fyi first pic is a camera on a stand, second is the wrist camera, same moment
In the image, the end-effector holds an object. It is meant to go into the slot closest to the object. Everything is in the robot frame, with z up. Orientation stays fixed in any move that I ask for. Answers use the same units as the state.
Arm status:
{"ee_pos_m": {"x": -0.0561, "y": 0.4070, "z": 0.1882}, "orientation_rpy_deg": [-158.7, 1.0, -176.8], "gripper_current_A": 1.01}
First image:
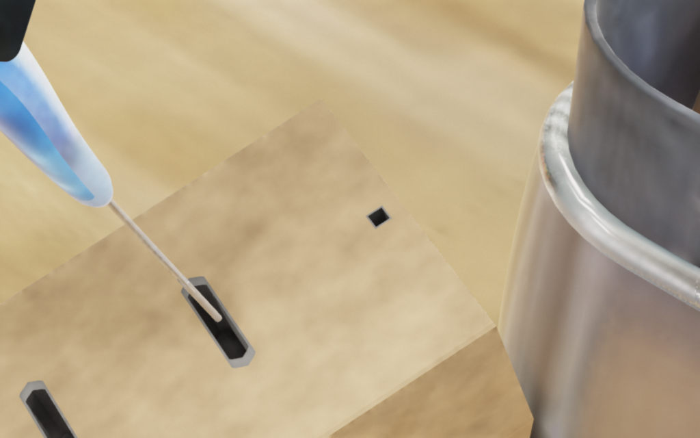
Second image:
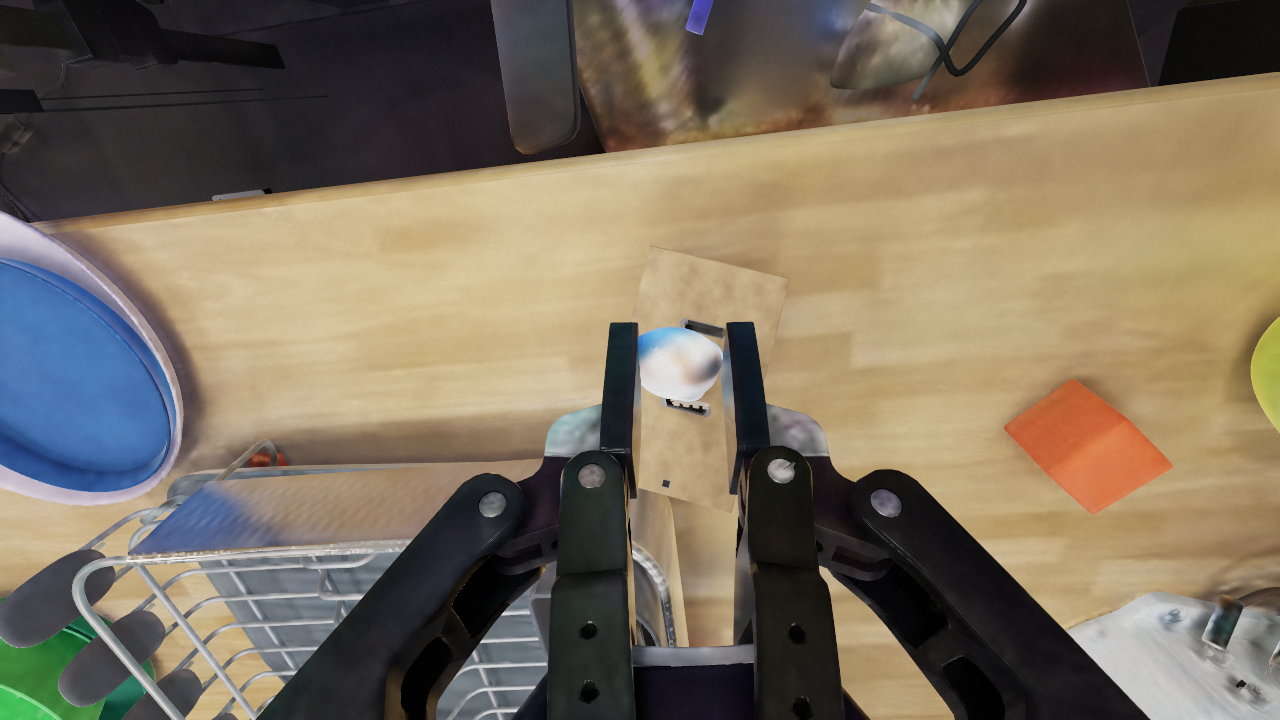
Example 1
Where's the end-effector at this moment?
{"x": -0.0561, "y": 0.4070, "z": 0.1882}
